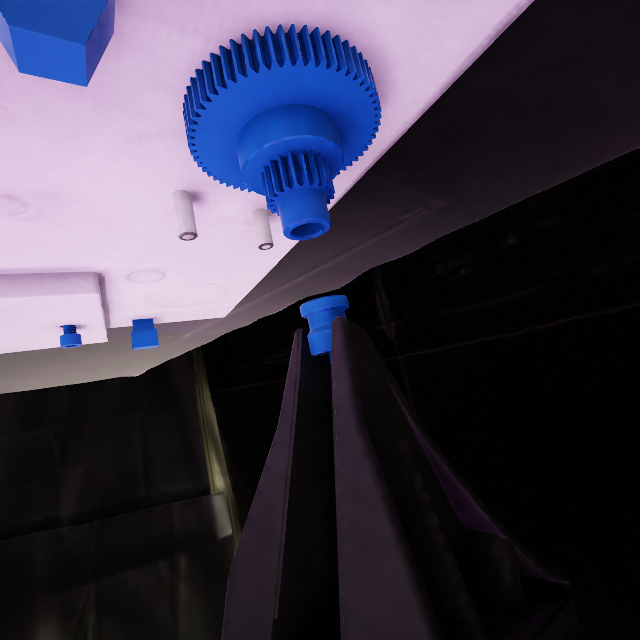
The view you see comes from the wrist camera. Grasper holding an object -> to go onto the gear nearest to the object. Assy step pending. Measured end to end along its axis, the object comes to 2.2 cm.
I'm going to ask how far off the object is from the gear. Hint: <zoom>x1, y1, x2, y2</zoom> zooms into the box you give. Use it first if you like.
<zoom>230, 170, 430, 370</zoom>
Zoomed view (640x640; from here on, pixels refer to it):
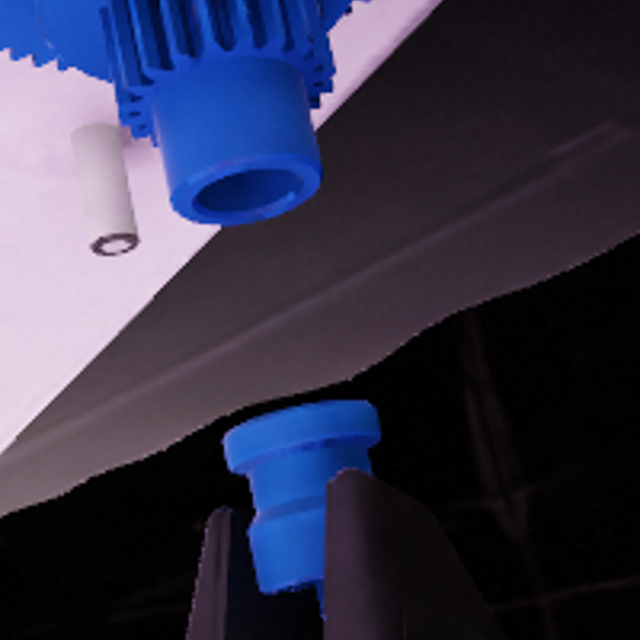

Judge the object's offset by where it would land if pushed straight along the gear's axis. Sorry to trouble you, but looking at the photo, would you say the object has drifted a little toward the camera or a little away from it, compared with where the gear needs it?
toward

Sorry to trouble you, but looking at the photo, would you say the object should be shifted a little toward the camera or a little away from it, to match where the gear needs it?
away

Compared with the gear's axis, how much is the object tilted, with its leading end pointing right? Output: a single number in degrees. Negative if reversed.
-0.2

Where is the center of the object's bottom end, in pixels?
[298, 421]

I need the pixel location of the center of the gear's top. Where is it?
[248, 194]

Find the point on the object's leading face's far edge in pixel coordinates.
[301, 434]

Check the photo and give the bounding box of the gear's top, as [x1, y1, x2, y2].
[171, 157, 325, 227]

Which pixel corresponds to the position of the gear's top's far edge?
[254, 224]

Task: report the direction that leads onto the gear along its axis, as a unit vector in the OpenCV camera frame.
[-0.20, -0.97, 0.16]

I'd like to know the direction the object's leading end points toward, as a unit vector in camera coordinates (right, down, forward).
[-0.21, -0.97, 0.14]

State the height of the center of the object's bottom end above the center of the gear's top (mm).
23

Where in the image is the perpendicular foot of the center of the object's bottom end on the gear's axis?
[297, 425]

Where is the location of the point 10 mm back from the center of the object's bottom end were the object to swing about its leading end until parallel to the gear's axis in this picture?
[320, 525]

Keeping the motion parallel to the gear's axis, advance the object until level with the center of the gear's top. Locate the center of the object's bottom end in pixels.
[249, 187]
